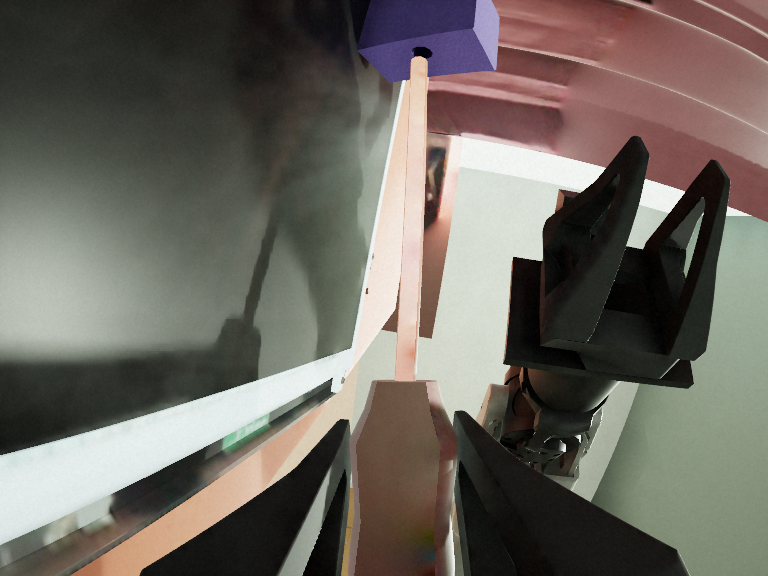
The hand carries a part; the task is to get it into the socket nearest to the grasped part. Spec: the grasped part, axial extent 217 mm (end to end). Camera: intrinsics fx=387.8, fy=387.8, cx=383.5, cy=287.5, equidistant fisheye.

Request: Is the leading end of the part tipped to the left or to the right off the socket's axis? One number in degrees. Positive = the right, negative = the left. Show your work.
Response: Leading end at (419, 61)
50 mm back along its center line: (419, 182)
If it were straight, that would be at (396, 189)
The difference has a component of 21.6 px to the right
At about 3.26 px/mm, that's 21.6 / 3.26 = 6.6 mm
Its rear end leans asin(6.6 / 50) = 8° that way, so its leading end points to the left
Final answer: -8
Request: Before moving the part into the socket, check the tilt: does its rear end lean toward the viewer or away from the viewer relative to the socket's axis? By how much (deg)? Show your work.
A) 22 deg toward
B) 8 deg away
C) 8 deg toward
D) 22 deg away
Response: If it were straight, the part would be seen about 54° from end-on
It's seen about 46° from end-on
Its rear end leans 54 - 46 = 8° toward the viewer, so its leading end points away from the viewer
Final answer: C
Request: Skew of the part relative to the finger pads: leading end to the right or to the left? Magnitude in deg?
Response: 2 deg right
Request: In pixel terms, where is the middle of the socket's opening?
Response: (421, 52)
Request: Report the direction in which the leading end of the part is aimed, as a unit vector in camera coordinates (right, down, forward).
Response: [0.04, -0.98, 0.18]
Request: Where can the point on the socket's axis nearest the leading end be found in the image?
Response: (419, 67)
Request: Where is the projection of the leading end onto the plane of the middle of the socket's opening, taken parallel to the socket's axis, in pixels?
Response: (421, 47)
